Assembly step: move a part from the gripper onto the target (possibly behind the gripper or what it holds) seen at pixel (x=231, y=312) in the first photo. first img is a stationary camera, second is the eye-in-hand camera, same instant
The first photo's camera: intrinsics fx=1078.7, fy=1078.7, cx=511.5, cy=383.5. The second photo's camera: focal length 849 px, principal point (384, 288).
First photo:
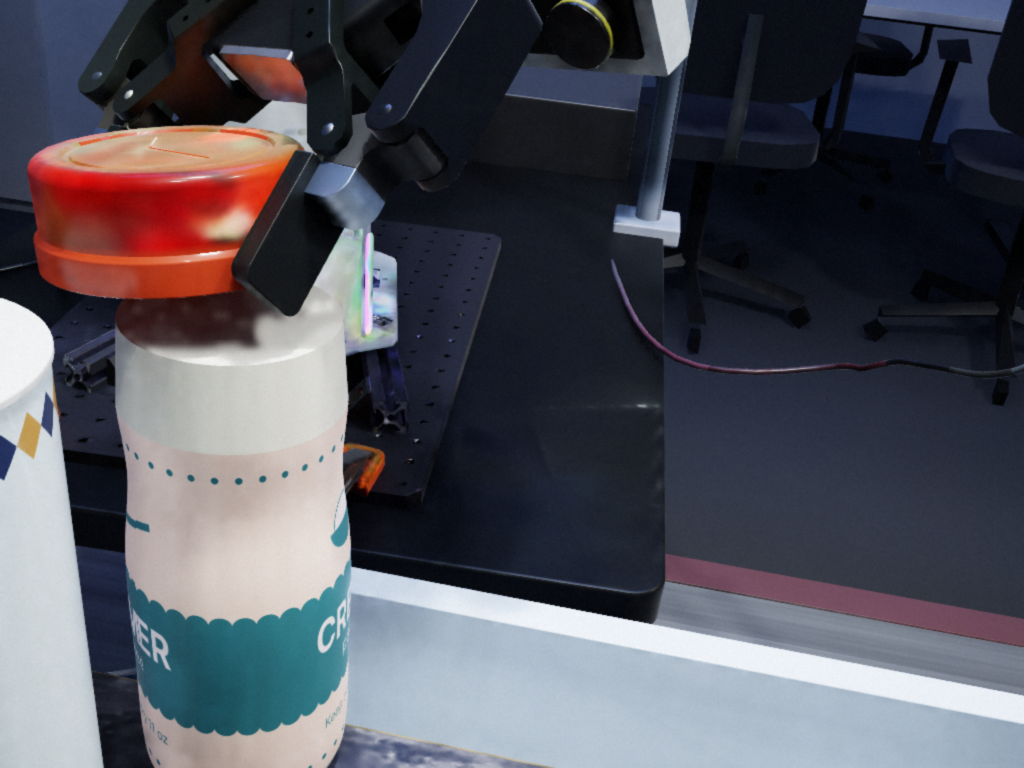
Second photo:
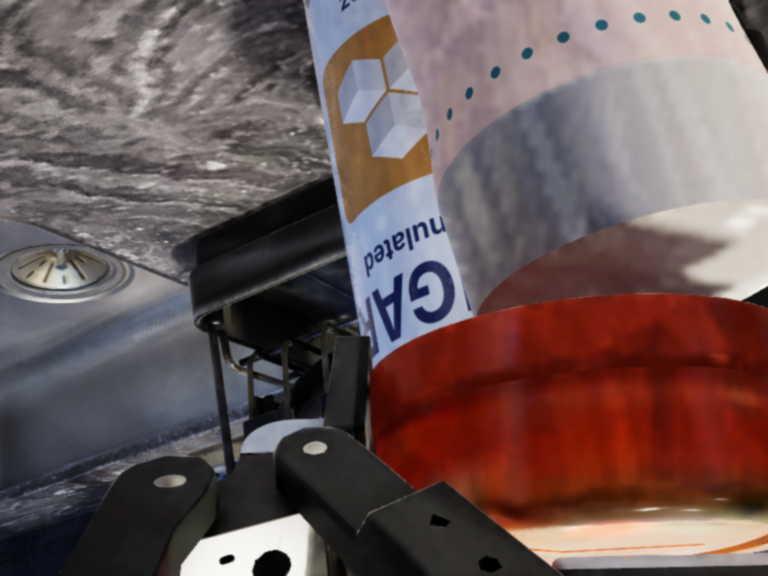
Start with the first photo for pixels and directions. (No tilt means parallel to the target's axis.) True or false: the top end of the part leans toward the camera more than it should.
False
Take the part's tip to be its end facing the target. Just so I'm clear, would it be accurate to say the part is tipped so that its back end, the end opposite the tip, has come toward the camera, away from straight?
No
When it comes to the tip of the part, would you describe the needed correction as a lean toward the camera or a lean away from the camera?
Away
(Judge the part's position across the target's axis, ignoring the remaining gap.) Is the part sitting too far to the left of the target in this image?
Yes
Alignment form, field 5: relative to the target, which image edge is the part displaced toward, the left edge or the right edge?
Left edge
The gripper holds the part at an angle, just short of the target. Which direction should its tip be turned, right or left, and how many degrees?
Left, 3 degrees
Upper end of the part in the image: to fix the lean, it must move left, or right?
right
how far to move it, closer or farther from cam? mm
closer, 10 mm
